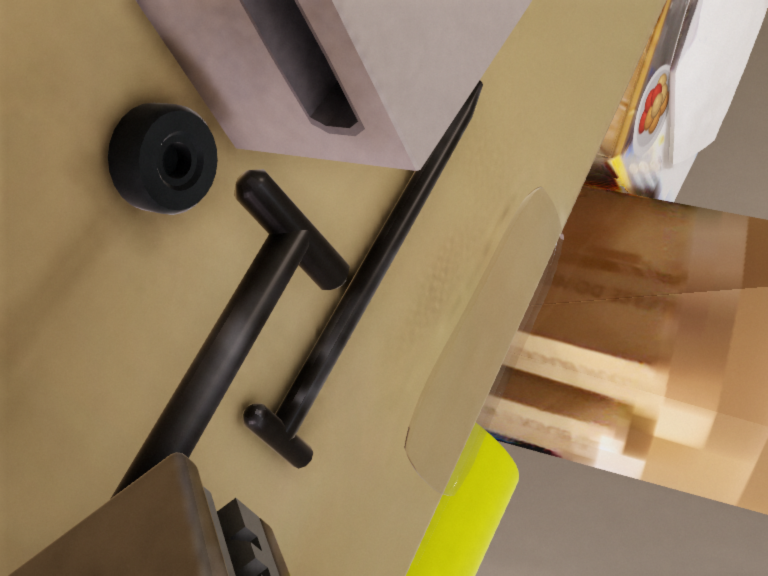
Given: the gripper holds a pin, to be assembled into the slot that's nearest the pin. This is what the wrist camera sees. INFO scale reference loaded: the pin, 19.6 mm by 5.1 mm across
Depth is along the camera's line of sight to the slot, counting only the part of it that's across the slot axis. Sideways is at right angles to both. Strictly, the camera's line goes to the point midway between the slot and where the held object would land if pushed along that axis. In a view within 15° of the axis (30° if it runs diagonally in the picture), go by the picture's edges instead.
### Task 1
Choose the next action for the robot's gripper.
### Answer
Tilt the pin's rear end 4° to the left and 3° further from the camera, pivoting on its leading end. Roll it 10° clockwise, as seen from its rear end. Shift the pin 12.1 mm to the left. Then push it straight in.
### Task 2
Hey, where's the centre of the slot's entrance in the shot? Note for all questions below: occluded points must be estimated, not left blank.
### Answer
[300, 58]
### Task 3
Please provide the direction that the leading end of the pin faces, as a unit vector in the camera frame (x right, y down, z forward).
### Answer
[0.40, -0.80, 0.45]
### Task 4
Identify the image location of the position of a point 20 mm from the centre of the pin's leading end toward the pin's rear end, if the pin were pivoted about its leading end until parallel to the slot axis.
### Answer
[210, 346]
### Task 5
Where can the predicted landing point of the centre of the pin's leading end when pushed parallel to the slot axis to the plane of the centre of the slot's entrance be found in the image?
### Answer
[372, 120]
